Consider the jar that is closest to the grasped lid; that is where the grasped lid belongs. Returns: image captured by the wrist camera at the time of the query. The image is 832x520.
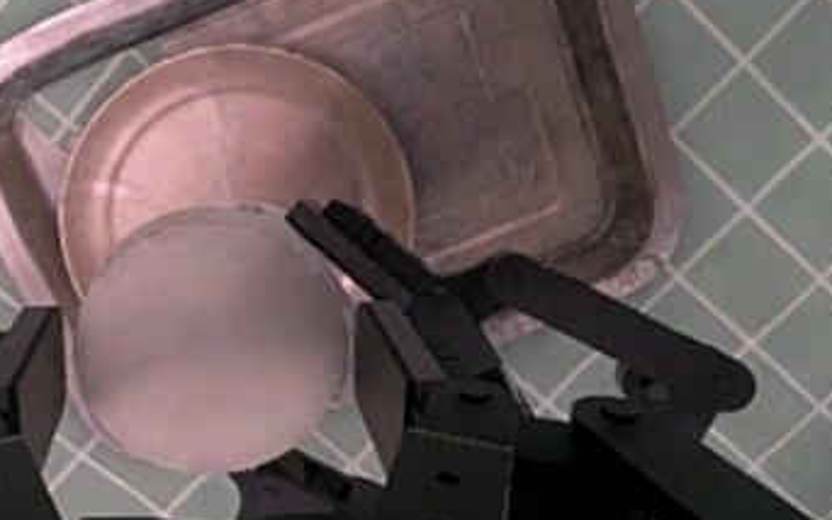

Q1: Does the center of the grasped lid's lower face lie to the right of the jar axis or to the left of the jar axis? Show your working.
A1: Leading end at (218, 334), jar at (251, 344)
Gap along the axis ≈ 15.6 mm
Pushed straight on, it lands at (218, 306)
Its miss has a component of 30.6 px to the left
Scale that way ≈ 4.37 px/mm
Offset = 30.6 / 4.37 = 7.0 mm
Final answer: Left

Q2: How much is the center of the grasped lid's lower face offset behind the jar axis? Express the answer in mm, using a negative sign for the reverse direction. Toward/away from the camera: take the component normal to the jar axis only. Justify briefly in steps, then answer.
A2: Leading end at (218, 334), jar at (251, 344)
Gap along the axis ≈ 15.6 mm
Pushed straight on, it lands at (218, 306)
Its miss has a component of 39.7 px toward the viewer
Scale that way ≈ 4.07 px/mm
Offset = 39.7 / 4.07 = 9.8 mm
Final answer: -9.8

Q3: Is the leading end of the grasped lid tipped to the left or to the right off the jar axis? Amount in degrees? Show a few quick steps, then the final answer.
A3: Leading end at (218, 334)
10 mm back along its center line: (219, 355)
If it were straight, that would be at (218, 355)
The difference has a component of 0.7 px to the right
At about 5.13 px/mm, that's 0.7 / 5.13 = 0.1 mm
Its tail end leans asin(0.1 / 10) = 1° that way, so its leading end points to the left
Final answer: Left, 1 degree

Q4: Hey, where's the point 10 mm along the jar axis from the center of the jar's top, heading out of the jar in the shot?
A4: (253, 364)

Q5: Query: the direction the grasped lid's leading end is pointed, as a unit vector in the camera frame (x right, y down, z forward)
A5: [-0.03, -0.24, 0.97]

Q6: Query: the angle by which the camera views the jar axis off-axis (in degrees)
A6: 25 degrees

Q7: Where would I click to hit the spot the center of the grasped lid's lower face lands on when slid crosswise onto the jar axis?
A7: (254, 375)
